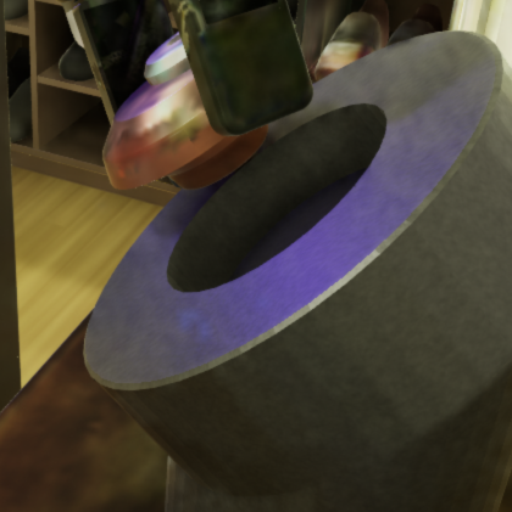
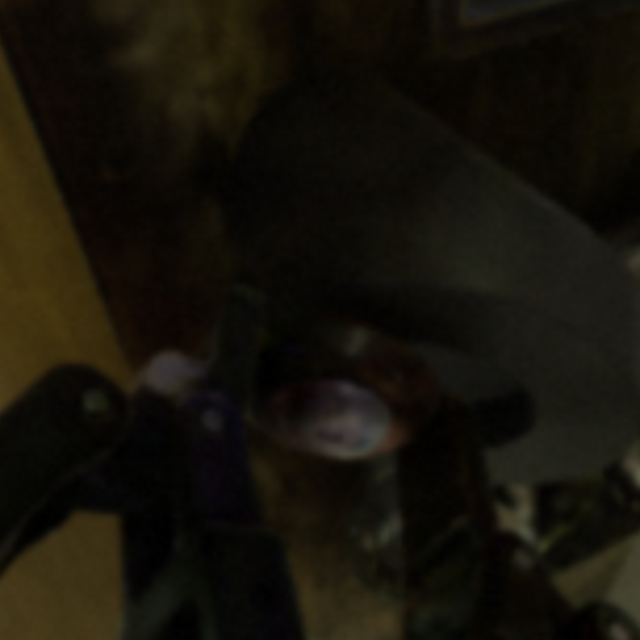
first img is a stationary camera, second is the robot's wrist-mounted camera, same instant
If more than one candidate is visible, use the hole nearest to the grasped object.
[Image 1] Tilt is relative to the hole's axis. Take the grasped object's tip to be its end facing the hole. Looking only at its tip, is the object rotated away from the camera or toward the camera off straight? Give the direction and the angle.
Away from the camera, 2°
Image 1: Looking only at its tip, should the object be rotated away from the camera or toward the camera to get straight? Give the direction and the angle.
Toward the camera, 2°
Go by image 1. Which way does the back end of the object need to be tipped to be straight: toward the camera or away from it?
The back end needs to be tipped away from the camera.
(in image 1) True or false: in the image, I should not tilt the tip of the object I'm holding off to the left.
True
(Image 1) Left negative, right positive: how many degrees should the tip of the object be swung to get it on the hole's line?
4°
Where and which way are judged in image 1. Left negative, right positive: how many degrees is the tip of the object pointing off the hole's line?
-4°
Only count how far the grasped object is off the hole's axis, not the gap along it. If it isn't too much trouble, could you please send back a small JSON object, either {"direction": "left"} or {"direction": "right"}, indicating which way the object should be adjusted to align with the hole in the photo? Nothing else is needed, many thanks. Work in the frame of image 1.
{"direction": "right"}
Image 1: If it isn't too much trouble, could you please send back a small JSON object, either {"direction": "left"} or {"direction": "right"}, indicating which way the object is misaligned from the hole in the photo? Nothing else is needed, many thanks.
{"direction": "left"}
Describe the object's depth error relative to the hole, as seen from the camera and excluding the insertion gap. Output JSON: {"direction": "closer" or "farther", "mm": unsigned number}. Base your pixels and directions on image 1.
{"direction": "farther", "mm": 32.5}
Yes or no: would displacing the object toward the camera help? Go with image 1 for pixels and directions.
Yes
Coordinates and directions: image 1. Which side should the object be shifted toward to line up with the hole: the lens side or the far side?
the lens side
